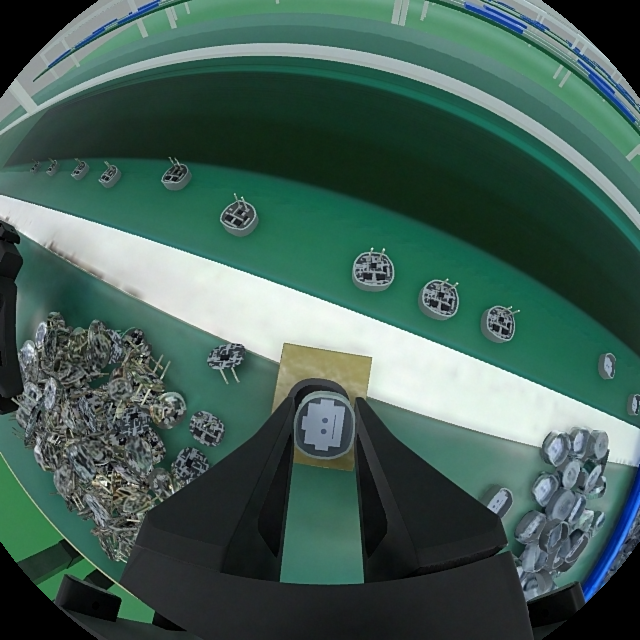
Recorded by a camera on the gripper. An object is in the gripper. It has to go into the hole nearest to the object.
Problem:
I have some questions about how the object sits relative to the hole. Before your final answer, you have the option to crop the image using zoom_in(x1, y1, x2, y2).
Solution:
zoom_in(240, 330, 380, 470)
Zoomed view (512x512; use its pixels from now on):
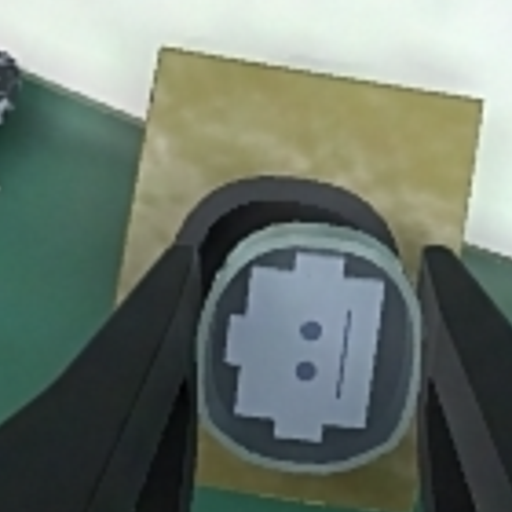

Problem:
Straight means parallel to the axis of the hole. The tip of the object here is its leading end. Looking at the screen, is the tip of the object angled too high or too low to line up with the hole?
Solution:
Too high

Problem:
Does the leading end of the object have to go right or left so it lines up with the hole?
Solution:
Left

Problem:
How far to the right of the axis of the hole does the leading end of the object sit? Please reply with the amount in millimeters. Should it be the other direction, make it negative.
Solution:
3.8

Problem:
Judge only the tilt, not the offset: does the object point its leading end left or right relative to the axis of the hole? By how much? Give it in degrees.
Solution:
1 degree right

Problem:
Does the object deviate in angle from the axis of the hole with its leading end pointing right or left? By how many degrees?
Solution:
1 degree right
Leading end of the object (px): (309, 336)
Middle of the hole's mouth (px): (281, 310)
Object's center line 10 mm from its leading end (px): (308, 360)
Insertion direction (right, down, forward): [0.00, 0.22, 0.98]
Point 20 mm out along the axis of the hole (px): (278, 331)
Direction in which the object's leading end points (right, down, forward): [0.02, 0.10, 0.99]

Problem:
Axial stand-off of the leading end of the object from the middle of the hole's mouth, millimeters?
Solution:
Unclear when looking along the axis: probably 19 to 34 mm. A side view would settle it.
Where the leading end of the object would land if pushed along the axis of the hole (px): (306, 310)
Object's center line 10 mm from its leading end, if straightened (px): (310, 350)
